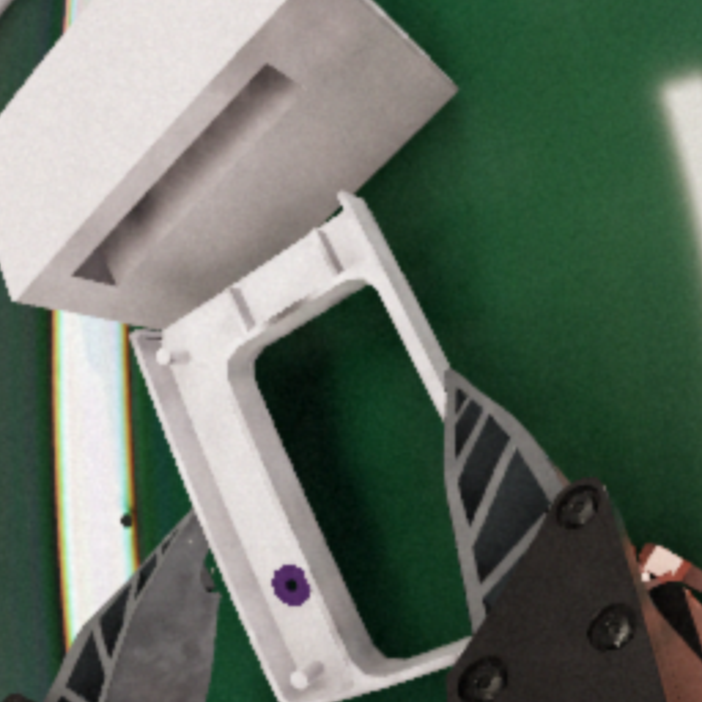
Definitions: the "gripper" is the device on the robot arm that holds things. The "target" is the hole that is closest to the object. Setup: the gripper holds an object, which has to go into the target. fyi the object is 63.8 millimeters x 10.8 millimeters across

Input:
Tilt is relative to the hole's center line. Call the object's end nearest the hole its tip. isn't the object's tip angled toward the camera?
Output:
yes
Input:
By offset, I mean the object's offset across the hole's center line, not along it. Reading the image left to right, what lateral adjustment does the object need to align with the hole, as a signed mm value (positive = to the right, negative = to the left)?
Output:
-1 mm
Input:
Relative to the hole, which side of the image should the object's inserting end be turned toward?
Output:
Left
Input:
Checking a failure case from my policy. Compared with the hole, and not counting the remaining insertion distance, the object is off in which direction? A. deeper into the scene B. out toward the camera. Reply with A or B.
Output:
A
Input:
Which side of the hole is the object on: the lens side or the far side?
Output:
the far side
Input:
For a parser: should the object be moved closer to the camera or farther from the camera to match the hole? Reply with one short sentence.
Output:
It should be moved closer to the camera.
